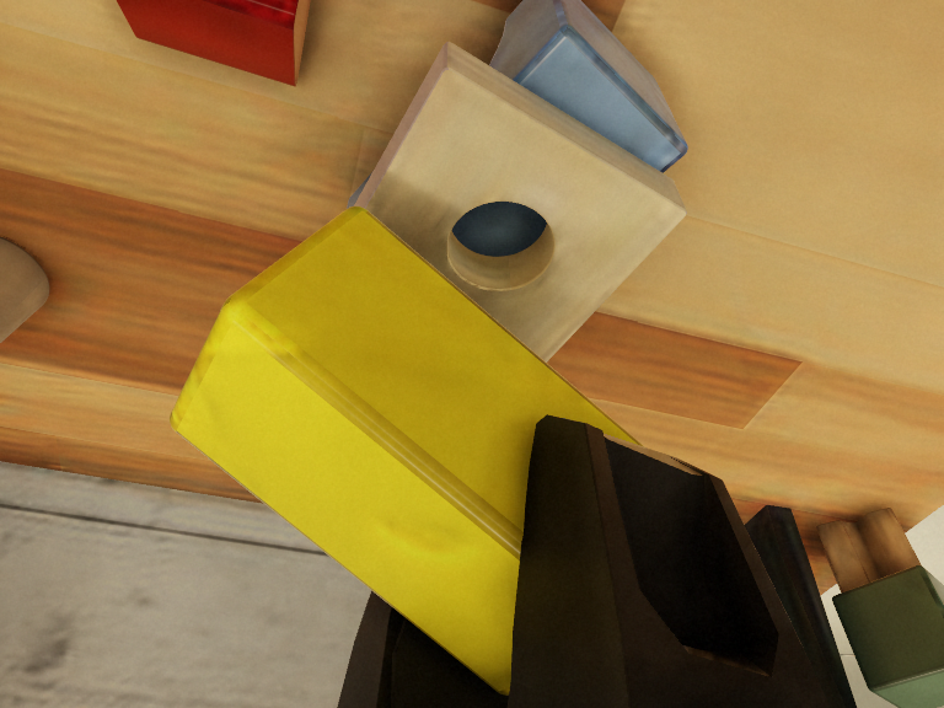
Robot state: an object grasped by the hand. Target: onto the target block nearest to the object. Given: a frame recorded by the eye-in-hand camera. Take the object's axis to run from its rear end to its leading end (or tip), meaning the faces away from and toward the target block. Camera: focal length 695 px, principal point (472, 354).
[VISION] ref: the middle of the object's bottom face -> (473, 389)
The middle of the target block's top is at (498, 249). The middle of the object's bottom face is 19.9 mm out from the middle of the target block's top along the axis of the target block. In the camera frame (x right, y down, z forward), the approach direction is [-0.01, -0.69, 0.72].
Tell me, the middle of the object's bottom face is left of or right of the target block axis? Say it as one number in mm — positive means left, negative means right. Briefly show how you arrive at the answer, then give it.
Leading end at (473, 389), target block at (498, 249)
Gap along the axis ≈ 19.9 mm
Pushed straight on, it lands at (472, 306)
Its miss has a component of 28.6 px left
Scale that way ≈ 5.97 px/mm
Offset = 28.6 / 5.97 = 4.8 mm
So: 4.8

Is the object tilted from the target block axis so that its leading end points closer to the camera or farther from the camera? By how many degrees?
9° farther

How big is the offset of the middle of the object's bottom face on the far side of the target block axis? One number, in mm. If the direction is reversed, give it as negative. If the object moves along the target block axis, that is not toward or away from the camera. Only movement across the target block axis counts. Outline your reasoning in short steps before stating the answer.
Leading end at (473, 389), target block at (498, 249)
Gap along the axis ≈ 19.9 mm
Pushed straight on, it lands at (472, 306)
Its miss has a component of 55.5 px farther from the camera
Scale that way ≈ 4.76 px/mm
Offset = 55.5 / 4.76 = 11.7 mm
So: 11.7

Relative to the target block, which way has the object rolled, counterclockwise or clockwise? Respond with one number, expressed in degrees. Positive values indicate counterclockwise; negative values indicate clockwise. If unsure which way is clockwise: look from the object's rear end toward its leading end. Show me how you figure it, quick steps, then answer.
Across its leading end, its midline runs from (320, 260) to (620, 513)
Matched to the target block, that would run from (319, 263) to (623, 512)
So it's rolled about 1° clockwise
So: -1

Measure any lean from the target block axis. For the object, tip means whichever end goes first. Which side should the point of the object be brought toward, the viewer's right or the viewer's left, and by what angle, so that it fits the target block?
The viewer's left, 23°

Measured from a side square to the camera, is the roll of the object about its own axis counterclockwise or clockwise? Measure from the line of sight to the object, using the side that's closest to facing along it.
clockwise

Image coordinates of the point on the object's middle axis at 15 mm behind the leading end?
(430, 453)

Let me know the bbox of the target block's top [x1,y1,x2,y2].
[318, 63, 693, 378]

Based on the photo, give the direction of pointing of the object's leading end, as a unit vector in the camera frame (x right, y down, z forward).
[0.39, -0.54, 0.75]

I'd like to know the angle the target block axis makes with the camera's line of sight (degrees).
35

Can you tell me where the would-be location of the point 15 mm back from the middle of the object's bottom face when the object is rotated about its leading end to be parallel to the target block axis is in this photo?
(474, 469)
